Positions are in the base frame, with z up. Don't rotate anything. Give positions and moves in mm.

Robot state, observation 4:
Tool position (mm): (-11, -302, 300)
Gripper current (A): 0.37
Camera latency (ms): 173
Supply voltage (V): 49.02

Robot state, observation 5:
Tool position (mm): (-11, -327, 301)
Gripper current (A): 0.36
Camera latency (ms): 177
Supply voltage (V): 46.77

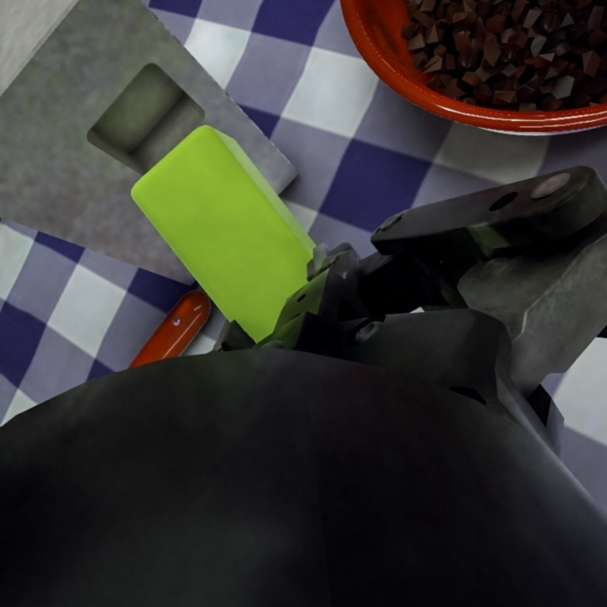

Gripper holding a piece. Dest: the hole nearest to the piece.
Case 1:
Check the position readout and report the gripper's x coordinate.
-11 mm
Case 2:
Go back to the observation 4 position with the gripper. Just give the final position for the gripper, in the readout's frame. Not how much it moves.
(-11, -302, 300)
